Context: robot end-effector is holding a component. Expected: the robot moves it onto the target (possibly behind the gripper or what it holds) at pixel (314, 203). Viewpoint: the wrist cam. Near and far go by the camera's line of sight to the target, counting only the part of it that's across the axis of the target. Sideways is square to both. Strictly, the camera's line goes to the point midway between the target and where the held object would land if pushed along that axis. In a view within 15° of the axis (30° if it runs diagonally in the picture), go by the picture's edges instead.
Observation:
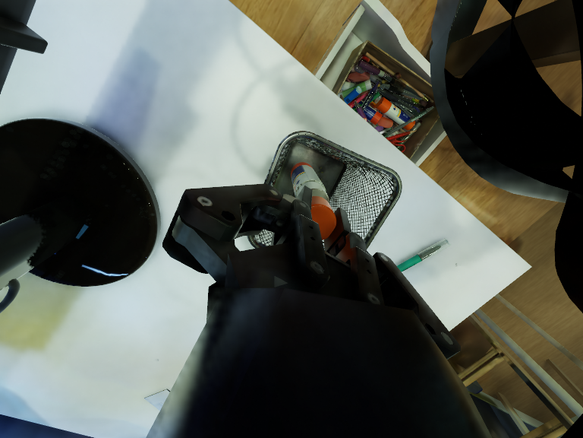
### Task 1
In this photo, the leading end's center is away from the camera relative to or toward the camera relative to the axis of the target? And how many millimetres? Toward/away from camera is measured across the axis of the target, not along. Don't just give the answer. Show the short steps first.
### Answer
Leading end at (314, 212), target at (314, 203)
Gap along the axis ≈ 2.3 mm
Pushed straight on, it lands at (313, 211)
Its miss has a component of 8.0 px away from the camera
Scale that way ≈ 1.17 px/mm
Offset = 8.0 / 1.17 = 6.8 mm
Final answer: Away, 6.8 mm
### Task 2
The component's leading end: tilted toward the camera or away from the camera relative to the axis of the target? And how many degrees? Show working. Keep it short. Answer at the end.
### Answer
If it were straight, the component would be seen about 24° from end-on
It's seen about 17° from end-on
Its tail end leans 24 - 17 = 7° toward the camera, so its leading end points away from the camera
Final answer: Away, 7°
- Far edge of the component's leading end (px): (320, 228)
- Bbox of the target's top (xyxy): [299, 188, 329, 217]
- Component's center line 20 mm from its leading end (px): (316, 221)
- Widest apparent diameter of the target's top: 31 px
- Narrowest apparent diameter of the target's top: 28 px
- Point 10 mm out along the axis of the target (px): (316, 207)
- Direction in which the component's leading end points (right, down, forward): [0.01, -0.31, 0.95]
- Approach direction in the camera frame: [-0.06, -0.41, 0.91]
